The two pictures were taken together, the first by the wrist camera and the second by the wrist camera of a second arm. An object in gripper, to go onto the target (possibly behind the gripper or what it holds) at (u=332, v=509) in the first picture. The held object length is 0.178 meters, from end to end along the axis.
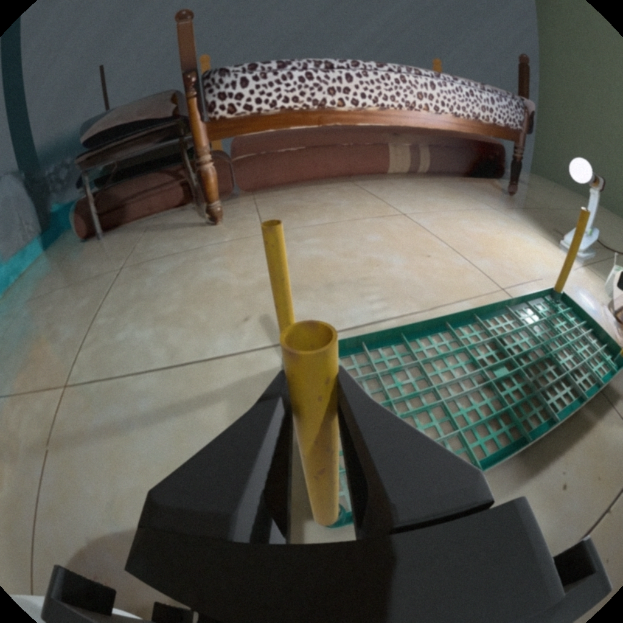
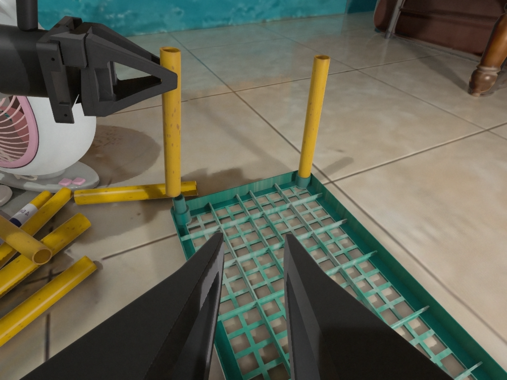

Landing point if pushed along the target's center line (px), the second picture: (173, 195)
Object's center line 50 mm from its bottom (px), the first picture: (323, 492)
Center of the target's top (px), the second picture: (177, 197)
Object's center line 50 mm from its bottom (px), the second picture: (172, 161)
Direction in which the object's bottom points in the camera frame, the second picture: [-0.16, 0.77, 0.62]
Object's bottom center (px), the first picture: (325, 515)

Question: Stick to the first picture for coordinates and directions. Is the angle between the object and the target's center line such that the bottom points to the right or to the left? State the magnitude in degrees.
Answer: 0°
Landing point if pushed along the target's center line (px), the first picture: (326, 516)
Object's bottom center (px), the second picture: (173, 192)

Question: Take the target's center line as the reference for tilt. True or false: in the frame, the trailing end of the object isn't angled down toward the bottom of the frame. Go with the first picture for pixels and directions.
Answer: True

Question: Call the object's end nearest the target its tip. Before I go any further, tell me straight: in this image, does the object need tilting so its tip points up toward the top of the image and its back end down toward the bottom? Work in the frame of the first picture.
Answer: Yes
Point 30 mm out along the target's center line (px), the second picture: (174, 179)
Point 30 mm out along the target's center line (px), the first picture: (332, 502)

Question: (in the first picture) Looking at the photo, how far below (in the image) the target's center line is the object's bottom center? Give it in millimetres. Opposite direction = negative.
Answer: 5.5

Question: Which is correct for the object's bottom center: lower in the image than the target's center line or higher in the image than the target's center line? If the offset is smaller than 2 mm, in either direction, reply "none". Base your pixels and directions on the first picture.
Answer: Lower
